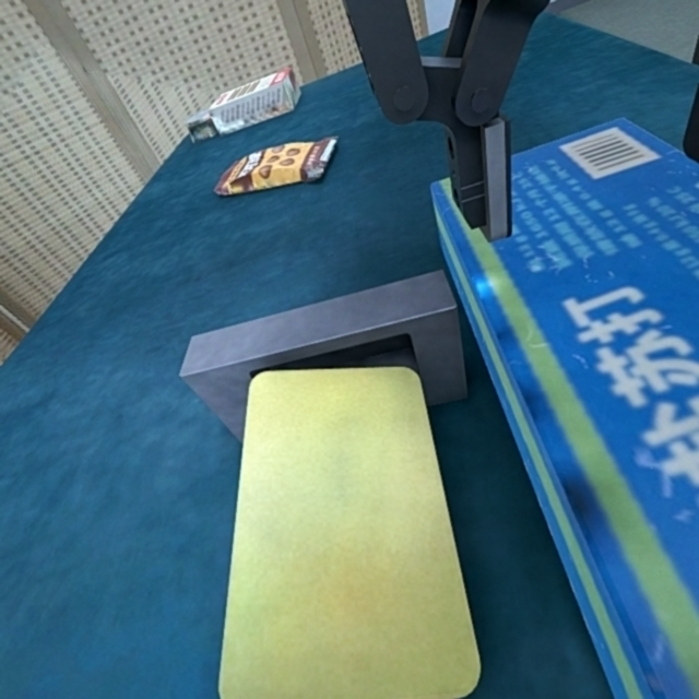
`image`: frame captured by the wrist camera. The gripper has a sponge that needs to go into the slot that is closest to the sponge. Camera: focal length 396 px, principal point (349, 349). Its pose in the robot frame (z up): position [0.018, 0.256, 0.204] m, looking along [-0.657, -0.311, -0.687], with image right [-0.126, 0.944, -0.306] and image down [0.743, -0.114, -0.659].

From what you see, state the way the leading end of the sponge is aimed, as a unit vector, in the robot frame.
[-0.98, -0.17, 0.12]
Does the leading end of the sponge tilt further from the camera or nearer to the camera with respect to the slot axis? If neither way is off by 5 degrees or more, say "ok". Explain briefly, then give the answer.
If it were straight, the sponge would be seen about 50° from end-on
It's seen about 57° from end-on
Its back end leans 57 - 50 = 7° further from the camera, so its leading end points nearer to the camera
Final answer: Nearer
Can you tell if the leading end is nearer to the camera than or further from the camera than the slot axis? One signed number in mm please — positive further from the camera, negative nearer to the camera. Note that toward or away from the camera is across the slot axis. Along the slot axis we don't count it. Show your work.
Leading end at (335, 383), slot at (335, 373)
Gap along the axis ≈ 6.4 mm
Pushed straight in, it lands at (334, 373)
Its miss has a component of 0.3 px nearer to the camera
Scale that way ≈ 1.4 px/mm
Offset = 0.3 / 1.4 = 0.2 mm
Final answer: -0.2
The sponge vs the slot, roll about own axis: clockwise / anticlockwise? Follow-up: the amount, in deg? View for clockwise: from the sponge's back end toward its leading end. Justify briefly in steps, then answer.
Across its leading end, its midline runs from (262, 386) to (405, 381)
Matched to the slot, that would run from (268, 398) to (405, 368)
So it's rolled about 18° clockwise
Final answer: Clockwise, 18 degrees
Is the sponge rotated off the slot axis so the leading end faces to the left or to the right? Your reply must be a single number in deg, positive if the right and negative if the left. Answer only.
-1
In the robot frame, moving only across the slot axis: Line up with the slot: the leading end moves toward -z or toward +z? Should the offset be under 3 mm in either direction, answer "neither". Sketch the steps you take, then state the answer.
Move to the right ≈ 0.6 mm, along [-0.18, 0.93, -0.30]
Move further from the camera ≈ 0.2 mm, along [0.06, -0.30, -0.95]
z: 0.6 × -0.3 + 0.2 × -0.95 = -0.4 mm
Final answer: neither
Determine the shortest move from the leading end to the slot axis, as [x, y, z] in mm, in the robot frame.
[-0.1, 0.5, -0.4]
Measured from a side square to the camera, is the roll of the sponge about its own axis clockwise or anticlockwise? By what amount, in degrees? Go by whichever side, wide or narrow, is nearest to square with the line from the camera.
Clockwise, 2 degrees
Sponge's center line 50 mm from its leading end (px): (341, 493)
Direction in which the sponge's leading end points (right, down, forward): [-0.07, -0.79, 0.61]
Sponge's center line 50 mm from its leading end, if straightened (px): (339, 487)
